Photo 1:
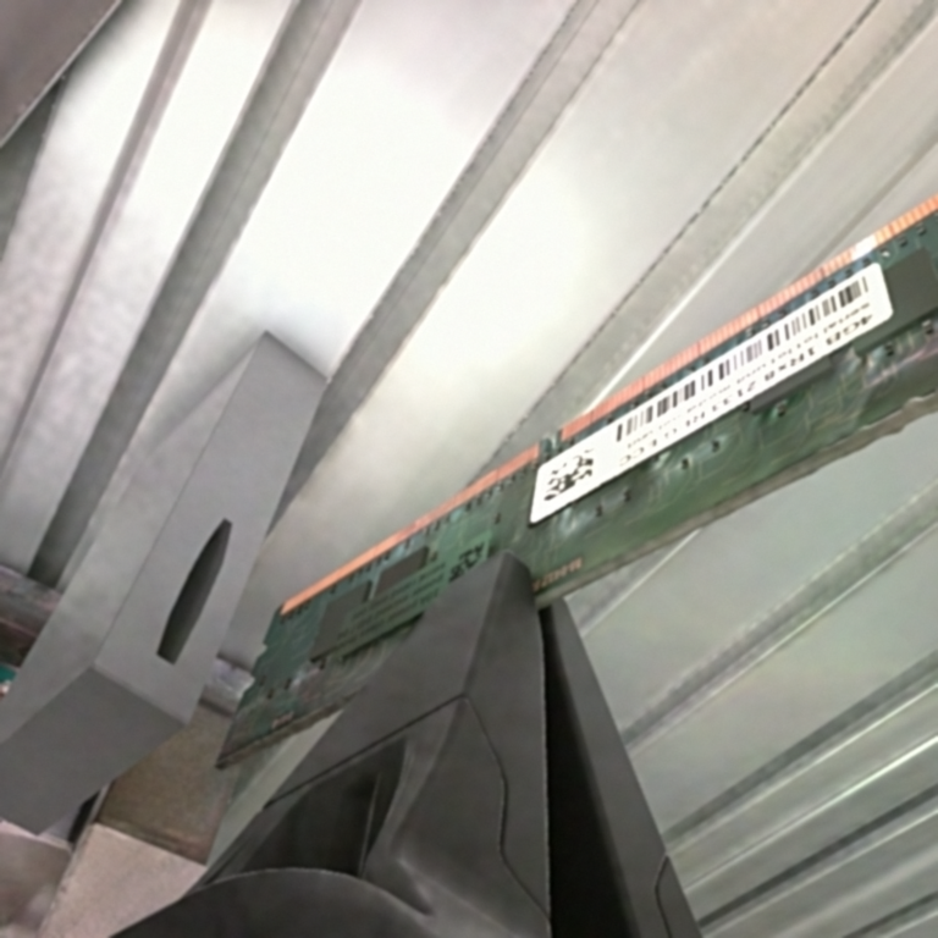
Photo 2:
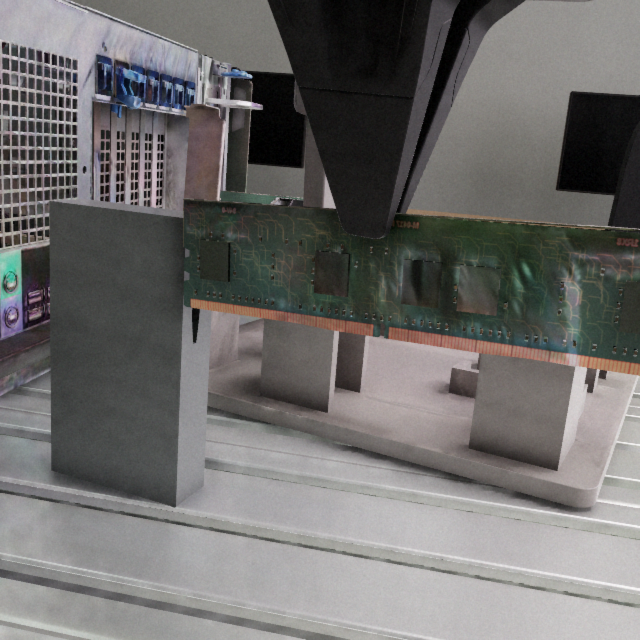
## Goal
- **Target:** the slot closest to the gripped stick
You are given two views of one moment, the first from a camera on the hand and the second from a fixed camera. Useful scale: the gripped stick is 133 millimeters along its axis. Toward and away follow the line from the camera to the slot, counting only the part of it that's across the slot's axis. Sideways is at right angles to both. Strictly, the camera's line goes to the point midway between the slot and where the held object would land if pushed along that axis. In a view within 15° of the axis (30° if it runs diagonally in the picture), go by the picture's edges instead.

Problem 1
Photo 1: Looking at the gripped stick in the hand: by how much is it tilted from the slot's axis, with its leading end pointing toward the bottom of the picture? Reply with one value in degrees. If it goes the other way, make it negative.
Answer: -4.4
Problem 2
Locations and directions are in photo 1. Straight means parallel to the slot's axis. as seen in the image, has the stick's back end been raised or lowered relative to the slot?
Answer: it's been lowered.
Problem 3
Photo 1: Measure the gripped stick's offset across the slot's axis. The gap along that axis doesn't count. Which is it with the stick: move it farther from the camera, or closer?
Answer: Move it farther from the camera, 7.9 mm.
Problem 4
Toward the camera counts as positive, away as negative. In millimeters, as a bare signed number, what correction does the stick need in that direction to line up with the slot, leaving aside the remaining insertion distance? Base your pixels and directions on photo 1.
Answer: -7.9
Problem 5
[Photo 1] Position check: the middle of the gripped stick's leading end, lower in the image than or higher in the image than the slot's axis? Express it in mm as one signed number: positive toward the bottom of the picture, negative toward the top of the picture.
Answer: 17.5
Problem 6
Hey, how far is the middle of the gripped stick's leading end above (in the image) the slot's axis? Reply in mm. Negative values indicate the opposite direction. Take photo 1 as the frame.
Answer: -17.5
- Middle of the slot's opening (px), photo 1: (198, 585)
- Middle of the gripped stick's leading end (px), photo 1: (250, 684)
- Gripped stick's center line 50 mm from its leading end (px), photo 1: (479, 553)
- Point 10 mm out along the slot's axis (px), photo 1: (232, 556)
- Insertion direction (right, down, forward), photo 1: [-0.67, 0.52, 0.53]
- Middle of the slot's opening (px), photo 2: (196, 293)
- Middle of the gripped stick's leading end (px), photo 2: (184, 253)
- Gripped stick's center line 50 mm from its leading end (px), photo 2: (344, 270)
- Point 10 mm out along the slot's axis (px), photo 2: (225, 297)
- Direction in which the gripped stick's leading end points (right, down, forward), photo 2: [-0.90, -0.13, 0.42]
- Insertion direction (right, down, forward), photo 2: [-0.92, -0.16, 0.36]
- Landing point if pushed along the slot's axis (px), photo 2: (174, 251)
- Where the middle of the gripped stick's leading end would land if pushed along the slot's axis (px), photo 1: (237, 693)
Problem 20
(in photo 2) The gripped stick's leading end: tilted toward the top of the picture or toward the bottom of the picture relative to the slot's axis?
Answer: Down
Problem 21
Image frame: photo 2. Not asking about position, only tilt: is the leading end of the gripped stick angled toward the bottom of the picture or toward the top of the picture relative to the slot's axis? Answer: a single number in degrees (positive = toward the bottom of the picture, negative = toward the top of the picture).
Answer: 1.6
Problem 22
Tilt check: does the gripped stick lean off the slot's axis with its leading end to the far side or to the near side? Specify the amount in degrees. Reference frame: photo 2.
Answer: Far side, 4.2 deg
